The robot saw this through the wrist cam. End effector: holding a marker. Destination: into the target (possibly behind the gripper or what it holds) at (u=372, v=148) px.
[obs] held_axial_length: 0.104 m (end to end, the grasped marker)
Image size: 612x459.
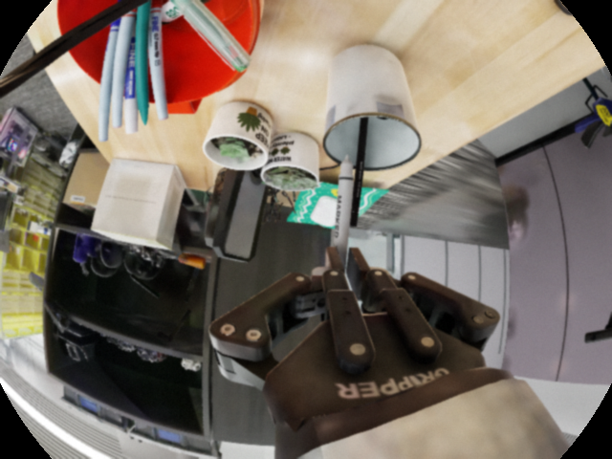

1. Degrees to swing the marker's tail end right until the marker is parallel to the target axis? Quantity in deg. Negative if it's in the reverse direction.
+3

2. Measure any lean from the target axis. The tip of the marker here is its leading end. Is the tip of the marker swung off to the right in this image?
Yes.

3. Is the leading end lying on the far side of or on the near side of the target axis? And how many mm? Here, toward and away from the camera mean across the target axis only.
Near side, 5.1 mm

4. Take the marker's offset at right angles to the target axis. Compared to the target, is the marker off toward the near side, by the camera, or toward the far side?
Toward the near side, 5.1 mm.

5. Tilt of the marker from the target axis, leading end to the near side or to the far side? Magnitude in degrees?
Near side, 21 degrees

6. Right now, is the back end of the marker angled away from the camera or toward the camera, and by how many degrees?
Away from the camera, 21 degrees
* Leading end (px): (347, 154)
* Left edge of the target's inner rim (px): (325, 148)
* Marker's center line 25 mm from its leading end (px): (345, 189)
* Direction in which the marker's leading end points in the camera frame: [0.06, -0.99, -0.12]
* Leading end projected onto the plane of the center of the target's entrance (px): (347, 144)
